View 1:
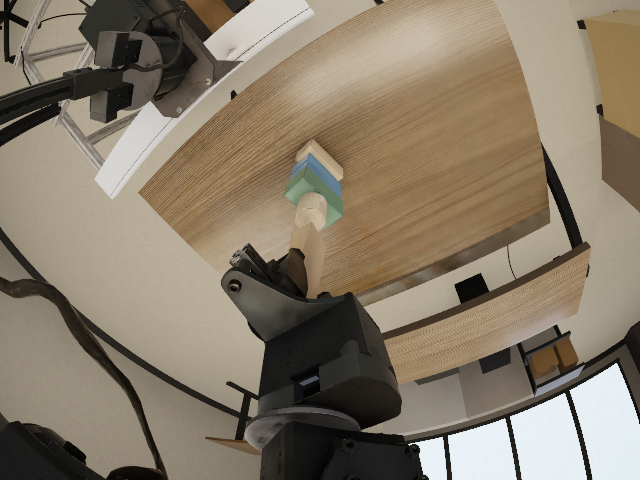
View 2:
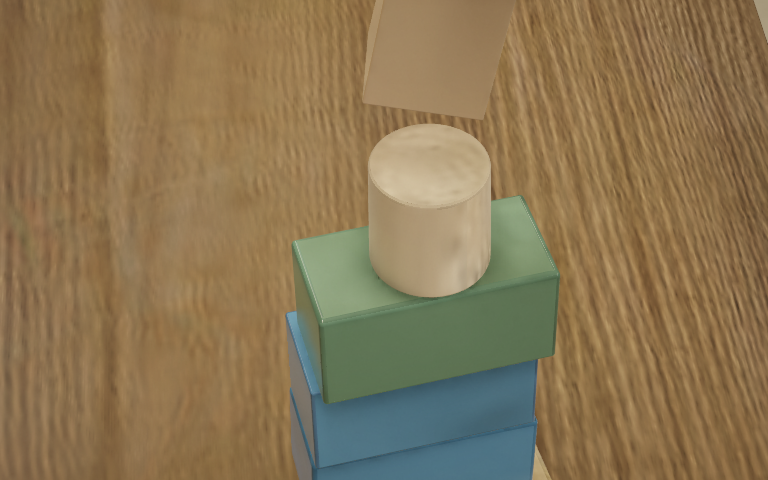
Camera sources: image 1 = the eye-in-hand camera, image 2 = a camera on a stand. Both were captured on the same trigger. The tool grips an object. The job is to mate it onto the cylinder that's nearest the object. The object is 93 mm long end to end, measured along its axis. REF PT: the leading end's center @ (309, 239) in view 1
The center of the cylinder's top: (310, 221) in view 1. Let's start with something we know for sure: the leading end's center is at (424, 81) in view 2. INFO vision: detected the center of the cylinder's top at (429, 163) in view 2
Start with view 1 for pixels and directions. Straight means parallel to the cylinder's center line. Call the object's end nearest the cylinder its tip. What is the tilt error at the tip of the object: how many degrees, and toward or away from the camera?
13° away from the camera

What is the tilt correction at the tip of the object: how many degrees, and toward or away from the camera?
13° toward the camera

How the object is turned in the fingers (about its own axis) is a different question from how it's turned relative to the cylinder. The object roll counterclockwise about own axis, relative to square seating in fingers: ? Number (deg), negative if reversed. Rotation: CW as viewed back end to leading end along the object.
-8

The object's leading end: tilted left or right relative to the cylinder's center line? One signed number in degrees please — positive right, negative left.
-1
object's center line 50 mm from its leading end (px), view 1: (306, 269)
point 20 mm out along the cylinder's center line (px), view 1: (308, 234)
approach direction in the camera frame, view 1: [0.06, -0.62, 0.79]
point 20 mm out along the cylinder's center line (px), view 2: (428, 98)
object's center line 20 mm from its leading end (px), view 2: (439, 22)
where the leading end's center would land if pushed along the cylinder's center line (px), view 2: (424, 168)
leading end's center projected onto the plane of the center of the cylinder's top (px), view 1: (312, 221)
